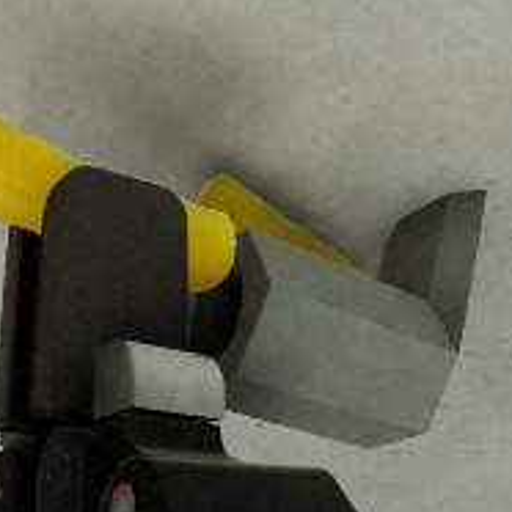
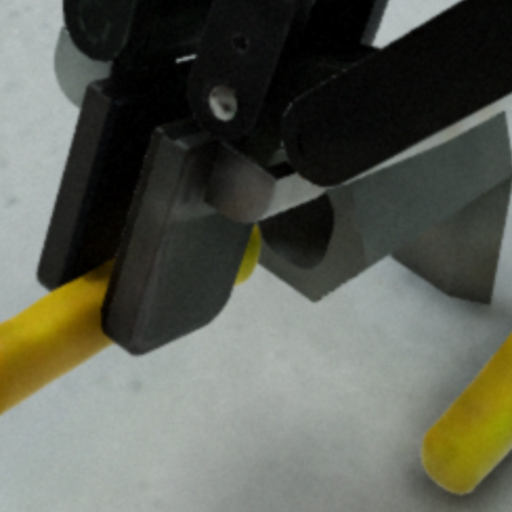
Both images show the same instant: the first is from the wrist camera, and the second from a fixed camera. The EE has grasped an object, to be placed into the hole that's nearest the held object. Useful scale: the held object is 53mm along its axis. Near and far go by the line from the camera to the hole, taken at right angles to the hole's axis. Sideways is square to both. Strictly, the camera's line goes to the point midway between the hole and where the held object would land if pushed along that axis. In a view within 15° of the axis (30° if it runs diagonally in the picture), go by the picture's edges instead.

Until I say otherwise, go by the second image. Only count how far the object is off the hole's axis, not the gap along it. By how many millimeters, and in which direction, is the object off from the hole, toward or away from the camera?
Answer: 9 mm away from the camera
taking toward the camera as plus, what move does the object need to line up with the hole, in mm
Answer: +9 mm
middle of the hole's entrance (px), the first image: (215, 312)
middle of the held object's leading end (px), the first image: (222, 257)
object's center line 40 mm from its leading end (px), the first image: (9, 170)
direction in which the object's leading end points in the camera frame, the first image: [0.85, 0.39, 0.34]
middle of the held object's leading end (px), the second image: (243, 238)
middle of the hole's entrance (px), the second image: (295, 217)
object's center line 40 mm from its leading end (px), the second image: (46, 342)
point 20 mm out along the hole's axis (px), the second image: (208, 265)
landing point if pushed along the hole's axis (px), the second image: (258, 230)
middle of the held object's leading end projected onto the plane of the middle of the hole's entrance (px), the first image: (240, 264)
